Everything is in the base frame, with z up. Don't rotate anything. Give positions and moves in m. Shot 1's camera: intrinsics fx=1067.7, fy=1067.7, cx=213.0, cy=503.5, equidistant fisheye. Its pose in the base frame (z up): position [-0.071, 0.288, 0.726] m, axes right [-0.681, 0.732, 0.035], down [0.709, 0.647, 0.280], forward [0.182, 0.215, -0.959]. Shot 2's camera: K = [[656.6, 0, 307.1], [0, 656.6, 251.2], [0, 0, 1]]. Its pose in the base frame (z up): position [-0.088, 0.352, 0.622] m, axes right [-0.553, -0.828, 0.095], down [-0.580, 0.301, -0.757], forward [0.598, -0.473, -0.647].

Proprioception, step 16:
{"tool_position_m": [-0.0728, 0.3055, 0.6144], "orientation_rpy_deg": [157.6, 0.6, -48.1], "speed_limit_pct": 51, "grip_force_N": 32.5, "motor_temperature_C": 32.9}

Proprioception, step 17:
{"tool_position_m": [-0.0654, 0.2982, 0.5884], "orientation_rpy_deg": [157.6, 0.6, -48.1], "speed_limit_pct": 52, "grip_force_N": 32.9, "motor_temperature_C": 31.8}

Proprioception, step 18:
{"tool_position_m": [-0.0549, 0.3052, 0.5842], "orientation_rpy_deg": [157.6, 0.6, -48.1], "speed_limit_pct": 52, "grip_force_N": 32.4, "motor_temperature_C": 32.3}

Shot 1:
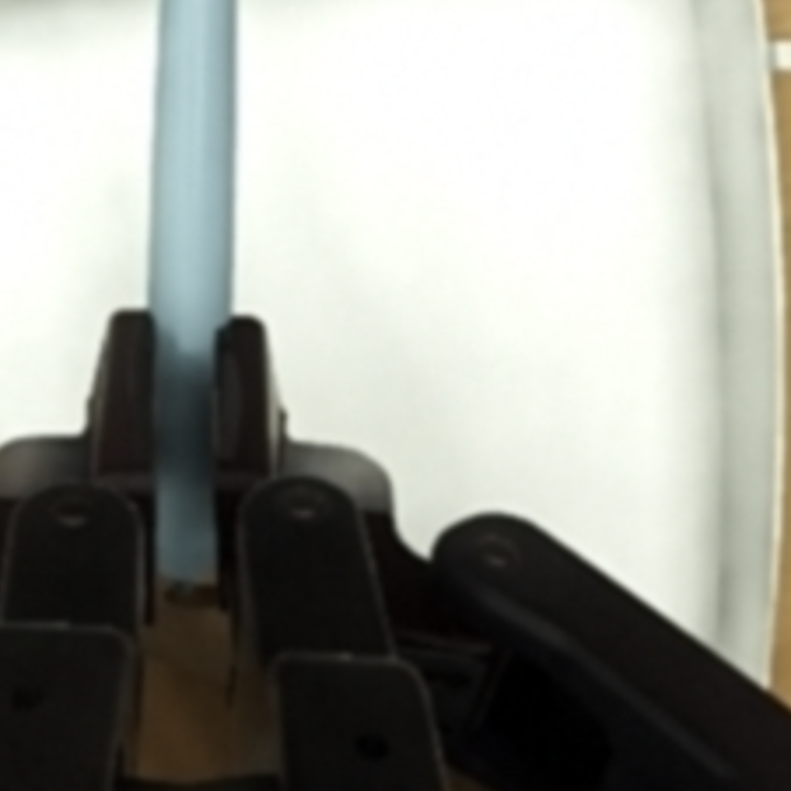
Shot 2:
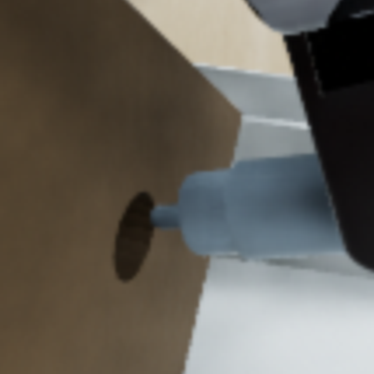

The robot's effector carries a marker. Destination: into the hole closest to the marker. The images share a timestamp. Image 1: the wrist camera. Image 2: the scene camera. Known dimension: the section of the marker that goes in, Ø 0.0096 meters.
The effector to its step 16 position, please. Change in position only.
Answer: [-0.0179, 0.0003, 0.0302]
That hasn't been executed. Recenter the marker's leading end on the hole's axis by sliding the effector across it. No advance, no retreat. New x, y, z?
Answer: [-0.0564, 0.3069, 0.5827]
